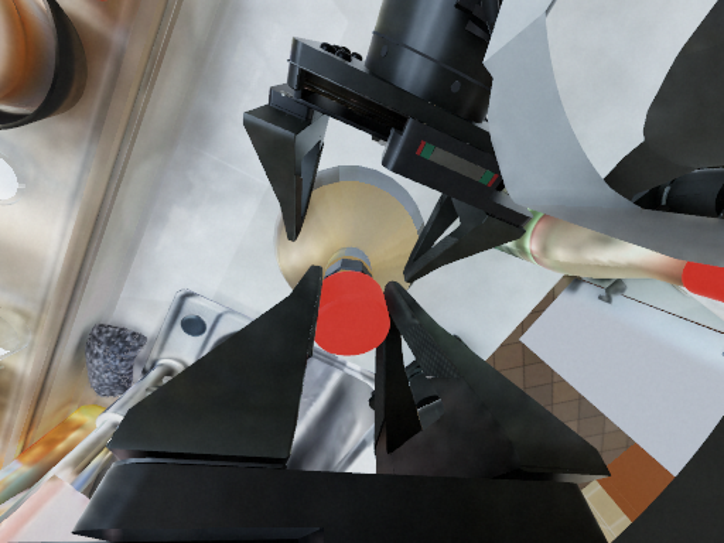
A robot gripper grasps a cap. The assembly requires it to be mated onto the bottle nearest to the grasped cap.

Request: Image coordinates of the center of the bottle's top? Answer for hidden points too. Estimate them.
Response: (347, 292)

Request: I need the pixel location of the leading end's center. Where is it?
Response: (348, 298)

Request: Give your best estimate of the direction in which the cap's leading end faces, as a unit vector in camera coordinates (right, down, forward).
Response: [-0.08, -0.52, 0.85]

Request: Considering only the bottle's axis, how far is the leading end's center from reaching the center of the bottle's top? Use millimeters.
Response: 7.7 mm

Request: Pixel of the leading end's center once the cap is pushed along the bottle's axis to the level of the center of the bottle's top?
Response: (348, 292)

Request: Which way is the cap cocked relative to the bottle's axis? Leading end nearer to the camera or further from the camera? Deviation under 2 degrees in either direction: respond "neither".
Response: Nearer

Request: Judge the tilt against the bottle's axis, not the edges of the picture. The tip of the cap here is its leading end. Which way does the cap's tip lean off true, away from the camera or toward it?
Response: Toward

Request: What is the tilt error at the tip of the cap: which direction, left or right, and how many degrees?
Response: Left, 3°

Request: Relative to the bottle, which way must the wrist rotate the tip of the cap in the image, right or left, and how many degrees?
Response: Right, 3 degrees

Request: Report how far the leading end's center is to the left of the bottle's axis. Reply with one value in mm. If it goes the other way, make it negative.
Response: -0.6

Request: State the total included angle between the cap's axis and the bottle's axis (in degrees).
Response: 14
